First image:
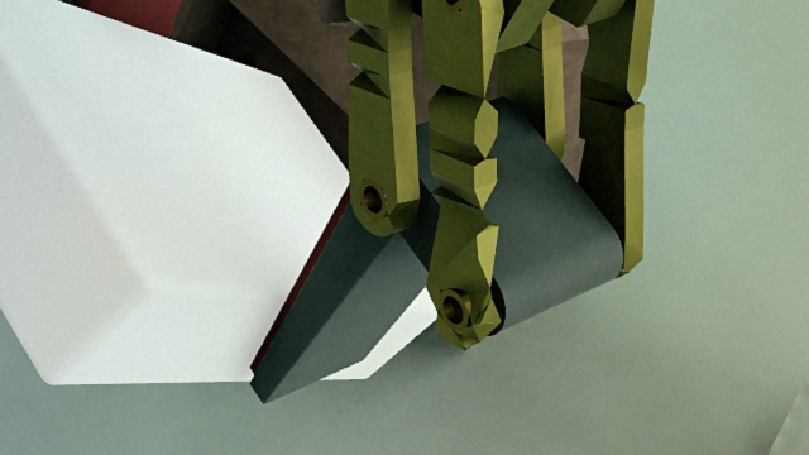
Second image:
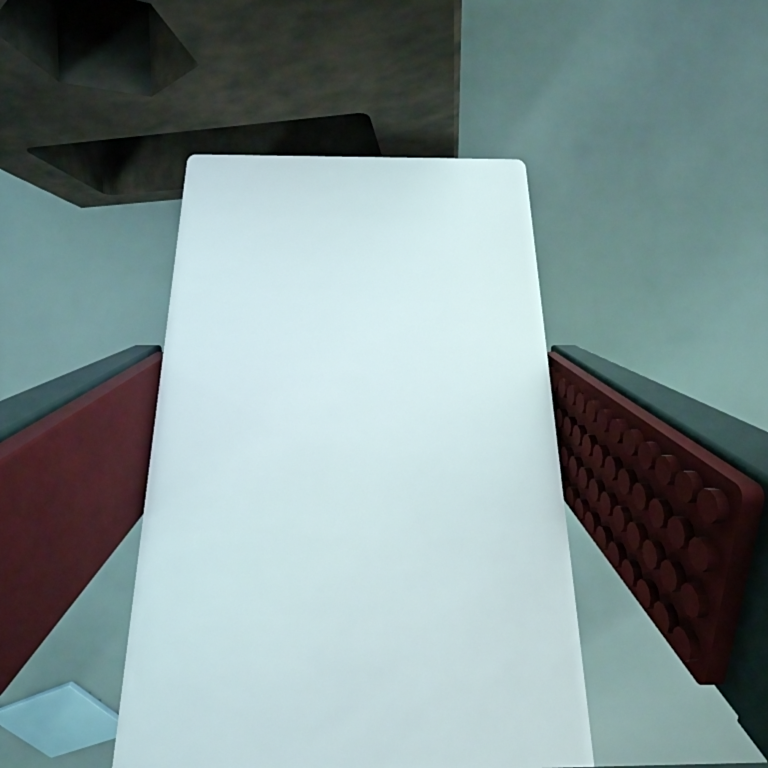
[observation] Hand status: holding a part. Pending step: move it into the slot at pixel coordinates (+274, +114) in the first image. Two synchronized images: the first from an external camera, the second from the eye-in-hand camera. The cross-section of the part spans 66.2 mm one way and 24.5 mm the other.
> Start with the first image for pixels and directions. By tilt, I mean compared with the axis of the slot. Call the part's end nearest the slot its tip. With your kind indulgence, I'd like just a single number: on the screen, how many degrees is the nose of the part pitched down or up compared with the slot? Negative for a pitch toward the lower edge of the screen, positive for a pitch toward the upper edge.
-12°
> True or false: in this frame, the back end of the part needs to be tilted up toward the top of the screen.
False
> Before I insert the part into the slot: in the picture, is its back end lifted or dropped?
Lifted
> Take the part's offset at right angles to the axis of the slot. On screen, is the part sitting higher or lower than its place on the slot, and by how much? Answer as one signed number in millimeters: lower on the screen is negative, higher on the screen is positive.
-25.5 mm
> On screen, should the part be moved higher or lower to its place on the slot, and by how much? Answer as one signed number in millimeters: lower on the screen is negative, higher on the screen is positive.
+25.5 mm
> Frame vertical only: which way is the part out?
Toward the bottom
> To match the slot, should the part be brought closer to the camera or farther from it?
Farther
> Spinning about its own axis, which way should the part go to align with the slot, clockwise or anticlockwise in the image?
It should go anticlockwise.
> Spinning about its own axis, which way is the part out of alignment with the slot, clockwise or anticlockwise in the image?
It's out clockwise.
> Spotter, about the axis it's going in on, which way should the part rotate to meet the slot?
Counterclockwise
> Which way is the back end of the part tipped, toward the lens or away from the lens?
Toward the lens
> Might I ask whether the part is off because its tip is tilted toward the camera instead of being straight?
No
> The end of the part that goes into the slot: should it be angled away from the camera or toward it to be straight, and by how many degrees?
Toward the camera, 14°
